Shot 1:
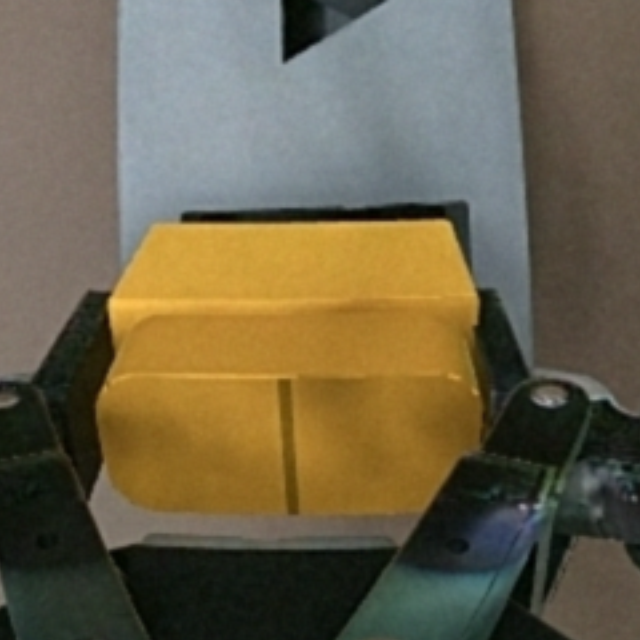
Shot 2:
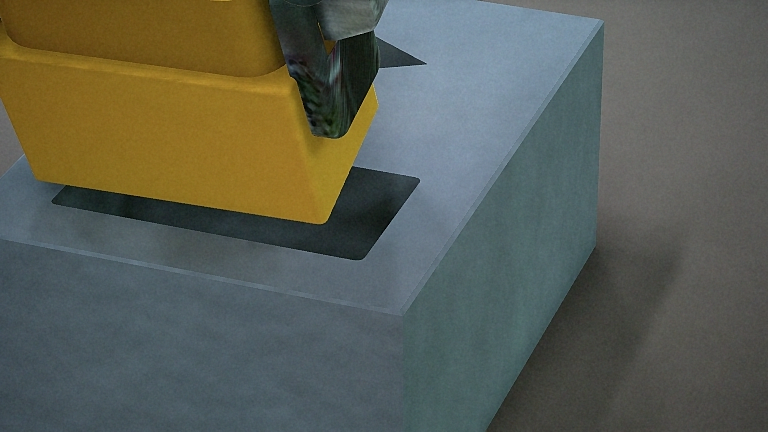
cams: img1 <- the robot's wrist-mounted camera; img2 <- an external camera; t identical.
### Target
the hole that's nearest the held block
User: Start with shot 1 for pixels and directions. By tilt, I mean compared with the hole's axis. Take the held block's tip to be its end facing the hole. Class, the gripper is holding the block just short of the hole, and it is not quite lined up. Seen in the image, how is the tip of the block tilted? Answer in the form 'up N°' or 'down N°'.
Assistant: up 22°
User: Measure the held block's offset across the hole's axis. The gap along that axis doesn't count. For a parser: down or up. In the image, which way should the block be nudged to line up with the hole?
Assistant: up
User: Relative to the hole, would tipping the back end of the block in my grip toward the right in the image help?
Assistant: Yes
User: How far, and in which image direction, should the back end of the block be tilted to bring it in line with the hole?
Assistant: 2° to the right
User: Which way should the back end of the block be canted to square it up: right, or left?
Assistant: It should be canted right.
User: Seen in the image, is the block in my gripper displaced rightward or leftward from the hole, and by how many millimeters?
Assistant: Leftward, 6 mm
